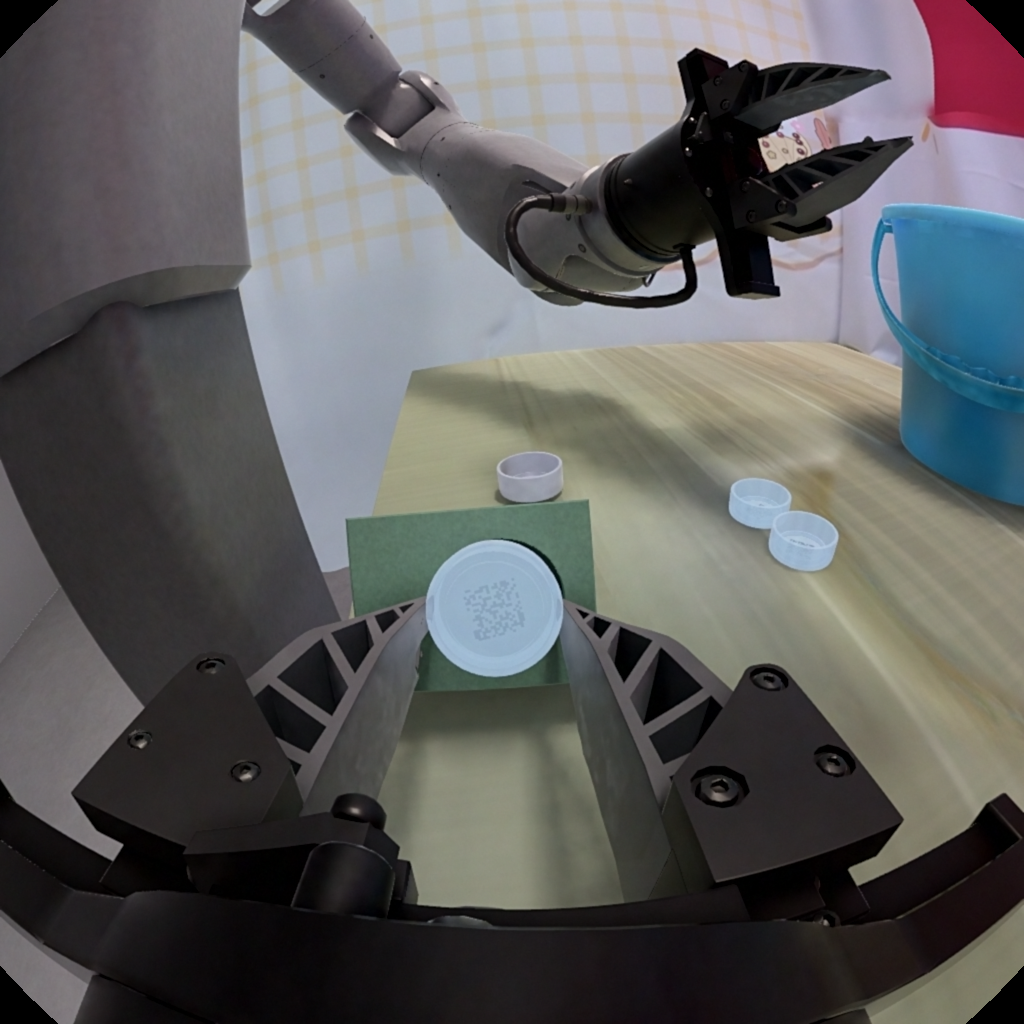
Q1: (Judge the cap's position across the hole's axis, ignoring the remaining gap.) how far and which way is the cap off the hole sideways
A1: 1.8 mm left
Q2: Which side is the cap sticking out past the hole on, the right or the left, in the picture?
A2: left
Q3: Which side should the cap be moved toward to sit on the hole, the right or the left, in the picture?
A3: right
